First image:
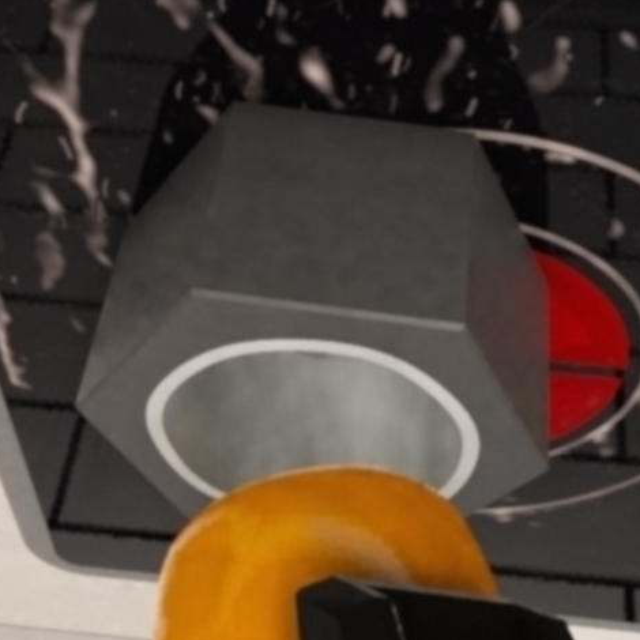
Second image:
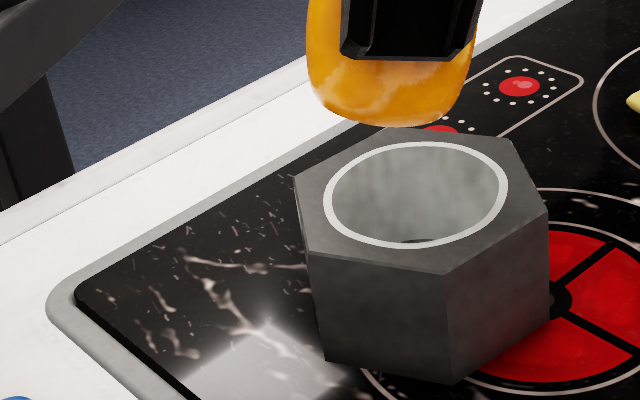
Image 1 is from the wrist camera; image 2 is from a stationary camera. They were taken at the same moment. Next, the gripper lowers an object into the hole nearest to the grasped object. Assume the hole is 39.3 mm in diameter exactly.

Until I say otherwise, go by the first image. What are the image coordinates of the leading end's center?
x=308, y=520
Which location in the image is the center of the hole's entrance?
x=311, y=441
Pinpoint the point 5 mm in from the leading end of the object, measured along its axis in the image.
x=315, y=560
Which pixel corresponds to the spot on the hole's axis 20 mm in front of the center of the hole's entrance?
x=292, y=578
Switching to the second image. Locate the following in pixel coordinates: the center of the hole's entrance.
x=414, y=191
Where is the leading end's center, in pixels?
x=378, y=105
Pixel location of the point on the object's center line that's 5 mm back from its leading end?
x=381, y=85
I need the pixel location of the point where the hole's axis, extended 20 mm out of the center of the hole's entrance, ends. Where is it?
x=407, y=117
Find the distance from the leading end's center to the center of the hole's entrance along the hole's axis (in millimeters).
18.3 mm
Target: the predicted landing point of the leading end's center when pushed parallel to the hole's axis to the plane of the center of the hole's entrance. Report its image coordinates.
x=385, y=171
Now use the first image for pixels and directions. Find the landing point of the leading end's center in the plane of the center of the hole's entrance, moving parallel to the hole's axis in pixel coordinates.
x=325, y=392
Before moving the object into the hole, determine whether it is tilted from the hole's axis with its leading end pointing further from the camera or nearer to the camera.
nearer
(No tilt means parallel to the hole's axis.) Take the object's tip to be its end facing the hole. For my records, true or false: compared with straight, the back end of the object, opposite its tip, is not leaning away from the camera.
False
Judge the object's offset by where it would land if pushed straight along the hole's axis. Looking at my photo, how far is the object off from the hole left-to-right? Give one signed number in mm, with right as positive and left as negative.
+1.0 mm
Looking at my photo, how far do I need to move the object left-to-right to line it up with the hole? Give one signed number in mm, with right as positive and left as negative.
-1.0 mm
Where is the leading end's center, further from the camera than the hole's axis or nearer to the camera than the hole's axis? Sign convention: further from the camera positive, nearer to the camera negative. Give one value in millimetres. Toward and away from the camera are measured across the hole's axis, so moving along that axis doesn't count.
-11.3
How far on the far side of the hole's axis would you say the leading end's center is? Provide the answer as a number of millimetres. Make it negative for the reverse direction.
-11.3
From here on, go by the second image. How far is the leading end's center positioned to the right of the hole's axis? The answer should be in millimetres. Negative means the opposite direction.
-6.1
